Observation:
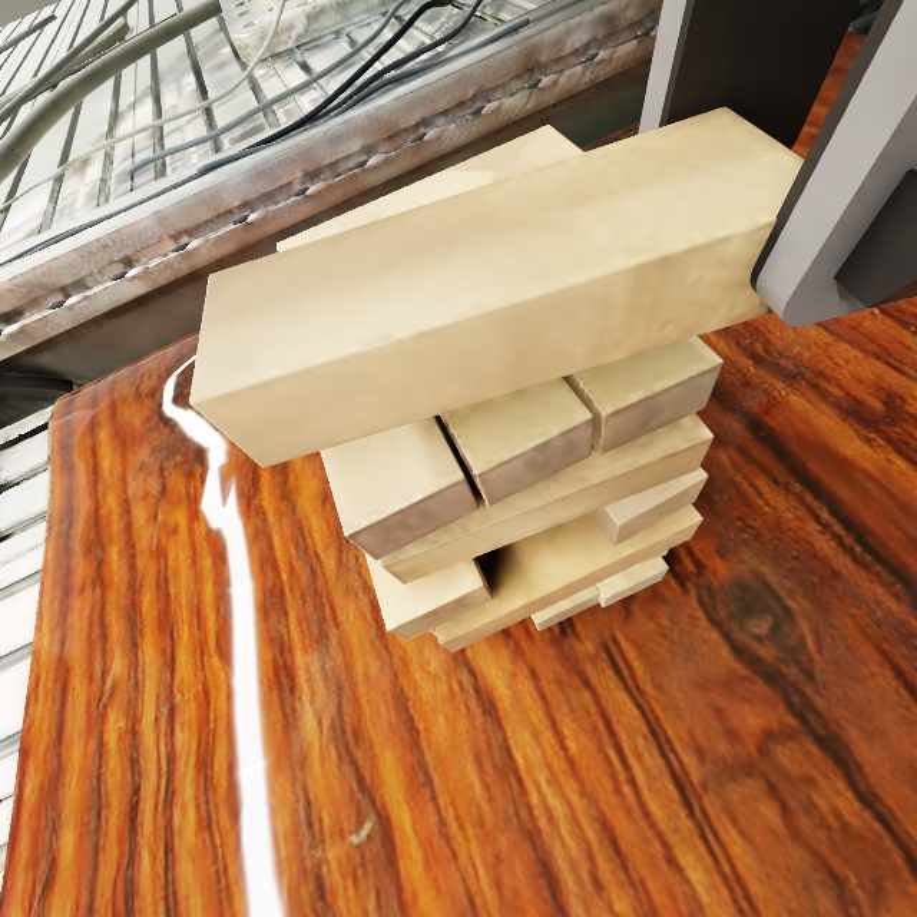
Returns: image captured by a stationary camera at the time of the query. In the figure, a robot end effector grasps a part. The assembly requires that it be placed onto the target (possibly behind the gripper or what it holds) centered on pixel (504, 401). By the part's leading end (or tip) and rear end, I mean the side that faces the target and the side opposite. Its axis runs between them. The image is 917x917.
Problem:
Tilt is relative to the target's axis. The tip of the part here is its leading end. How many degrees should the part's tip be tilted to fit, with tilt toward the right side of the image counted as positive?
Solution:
2°
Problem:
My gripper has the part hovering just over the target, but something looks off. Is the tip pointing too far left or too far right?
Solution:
Too far left.
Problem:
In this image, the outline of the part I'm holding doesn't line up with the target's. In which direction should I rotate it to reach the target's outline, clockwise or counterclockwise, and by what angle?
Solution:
Counterclockwise, 5°.
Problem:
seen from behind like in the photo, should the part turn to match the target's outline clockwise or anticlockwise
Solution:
anticlockwise
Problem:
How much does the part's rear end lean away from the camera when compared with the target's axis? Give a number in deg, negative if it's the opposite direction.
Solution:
0
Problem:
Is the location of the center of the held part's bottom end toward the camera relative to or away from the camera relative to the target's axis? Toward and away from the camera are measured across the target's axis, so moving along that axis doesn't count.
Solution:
toward
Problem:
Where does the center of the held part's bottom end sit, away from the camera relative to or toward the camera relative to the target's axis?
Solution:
toward
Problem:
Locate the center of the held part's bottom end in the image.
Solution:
(496, 331)
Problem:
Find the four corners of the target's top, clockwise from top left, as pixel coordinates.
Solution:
(428, 381), (538, 336), (594, 425), (463, 476)
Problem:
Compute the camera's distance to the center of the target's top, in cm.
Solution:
8.8 cm
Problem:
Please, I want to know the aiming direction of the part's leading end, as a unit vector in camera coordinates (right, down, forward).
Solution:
[0.19, 0.51, 0.84]
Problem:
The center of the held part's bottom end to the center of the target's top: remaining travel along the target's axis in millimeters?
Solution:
23 mm
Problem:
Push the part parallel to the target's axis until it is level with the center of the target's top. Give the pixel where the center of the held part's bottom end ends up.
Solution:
(514, 418)
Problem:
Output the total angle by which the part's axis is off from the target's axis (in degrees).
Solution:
2°
